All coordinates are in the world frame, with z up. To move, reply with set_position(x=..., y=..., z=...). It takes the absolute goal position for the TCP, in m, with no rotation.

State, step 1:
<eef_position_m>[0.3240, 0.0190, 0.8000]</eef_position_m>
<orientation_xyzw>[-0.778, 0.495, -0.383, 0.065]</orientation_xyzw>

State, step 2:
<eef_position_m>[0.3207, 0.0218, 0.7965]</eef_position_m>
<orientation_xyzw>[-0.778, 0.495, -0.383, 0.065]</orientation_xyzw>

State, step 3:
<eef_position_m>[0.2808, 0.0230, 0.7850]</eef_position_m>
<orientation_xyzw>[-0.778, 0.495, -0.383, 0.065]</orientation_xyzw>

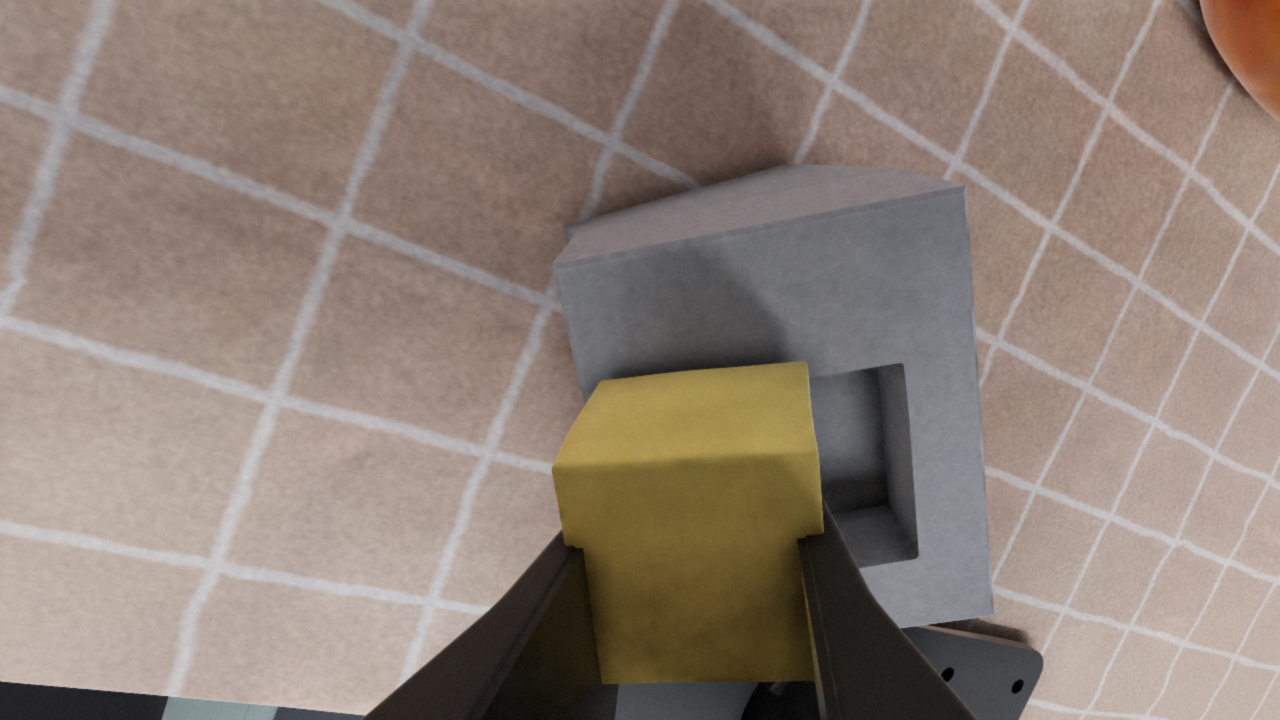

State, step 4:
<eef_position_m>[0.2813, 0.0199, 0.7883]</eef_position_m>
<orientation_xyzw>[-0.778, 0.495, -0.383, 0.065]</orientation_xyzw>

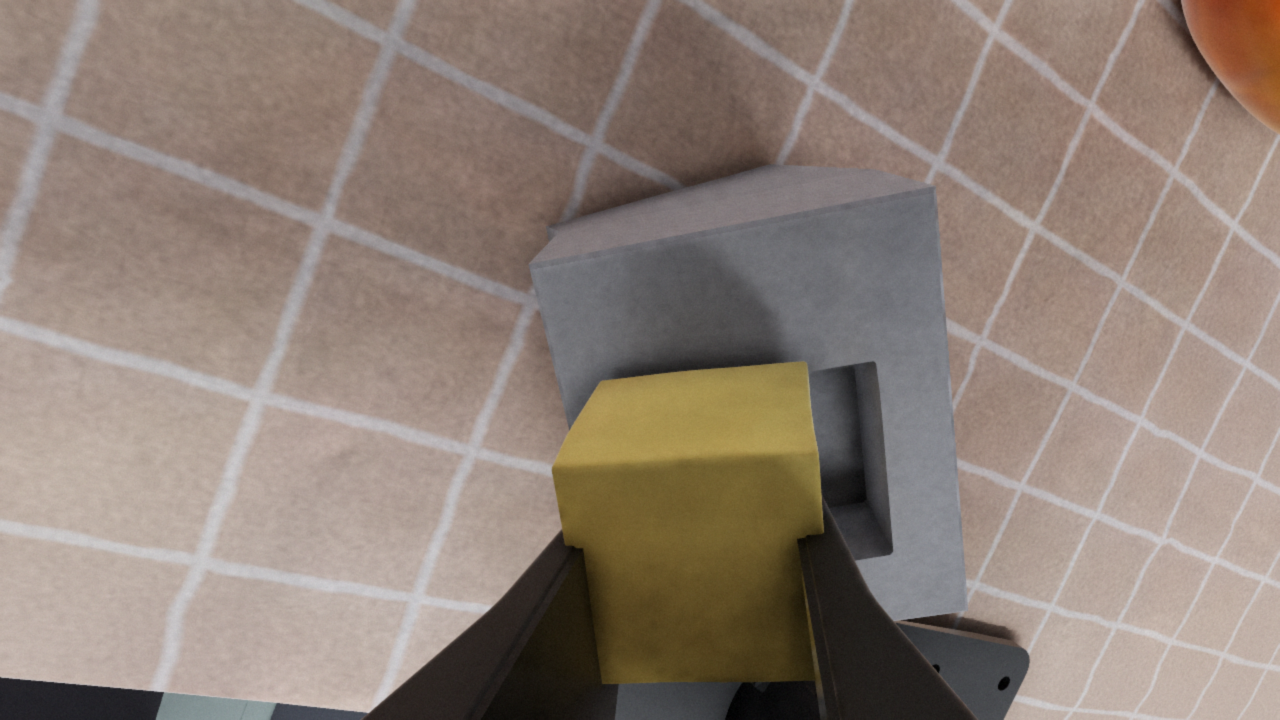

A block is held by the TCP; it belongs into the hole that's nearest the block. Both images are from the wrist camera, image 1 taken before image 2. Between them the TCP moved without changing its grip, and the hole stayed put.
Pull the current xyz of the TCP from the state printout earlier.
[0.2813, 0.0199, 0.7883]
